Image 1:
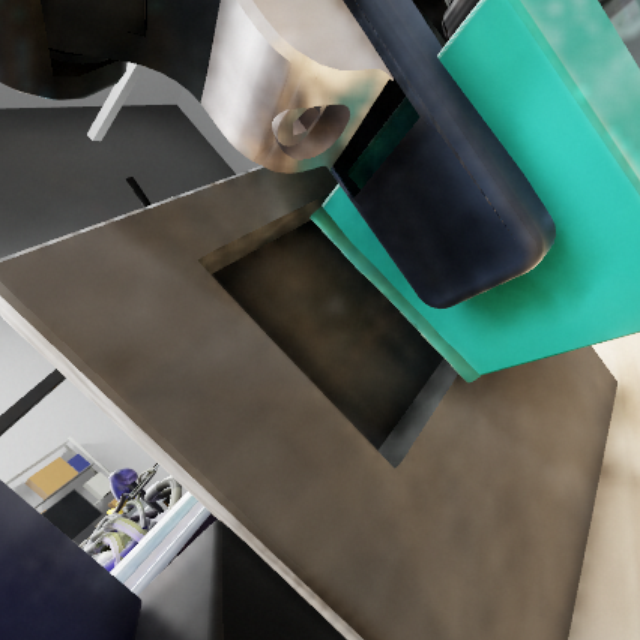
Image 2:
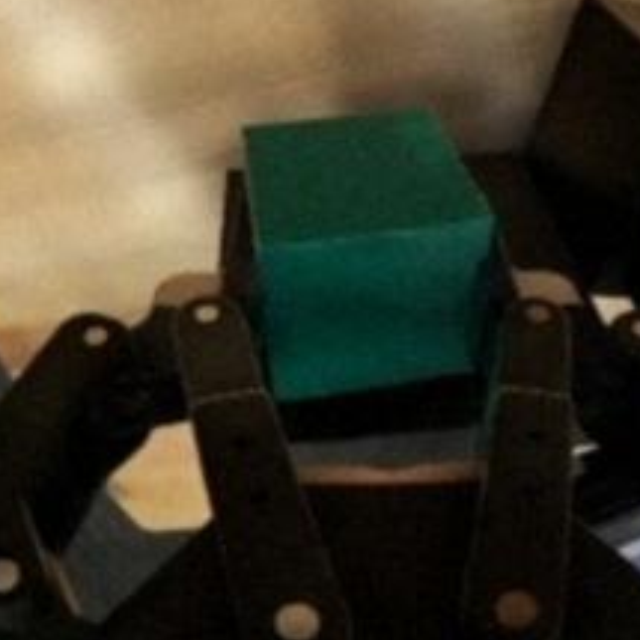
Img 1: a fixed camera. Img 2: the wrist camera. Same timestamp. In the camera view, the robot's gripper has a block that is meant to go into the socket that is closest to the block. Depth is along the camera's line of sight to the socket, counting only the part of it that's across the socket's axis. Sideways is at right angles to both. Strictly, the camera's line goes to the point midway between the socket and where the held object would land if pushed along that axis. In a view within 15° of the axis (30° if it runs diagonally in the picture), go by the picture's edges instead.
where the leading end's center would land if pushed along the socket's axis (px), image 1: (433, 253)
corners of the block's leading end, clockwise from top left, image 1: (306, 223), (418, 141), (520, 266), (463, 385)
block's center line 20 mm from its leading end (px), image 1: (503, 204)
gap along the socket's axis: 1.7 mm
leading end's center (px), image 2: (357, 322)
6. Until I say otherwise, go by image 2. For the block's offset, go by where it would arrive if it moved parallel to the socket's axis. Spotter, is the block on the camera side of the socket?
Yes
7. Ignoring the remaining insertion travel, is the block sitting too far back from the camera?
No.
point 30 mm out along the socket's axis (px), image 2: (445, 227)
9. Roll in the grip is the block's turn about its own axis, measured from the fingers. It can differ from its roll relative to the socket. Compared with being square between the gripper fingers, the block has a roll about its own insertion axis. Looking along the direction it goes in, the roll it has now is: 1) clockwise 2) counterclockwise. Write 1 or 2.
2
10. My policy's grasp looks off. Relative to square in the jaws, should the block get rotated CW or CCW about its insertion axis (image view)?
CW
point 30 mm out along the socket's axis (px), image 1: (499, 218)
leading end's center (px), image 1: (438, 249)
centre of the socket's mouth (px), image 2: (437, 321)
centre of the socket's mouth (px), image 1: (385, 295)
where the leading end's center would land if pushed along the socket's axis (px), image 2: (357, 327)
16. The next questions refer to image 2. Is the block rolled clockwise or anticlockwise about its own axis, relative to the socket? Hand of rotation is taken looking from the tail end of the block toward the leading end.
anticlockwise
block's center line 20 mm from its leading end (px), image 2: (357, 262)
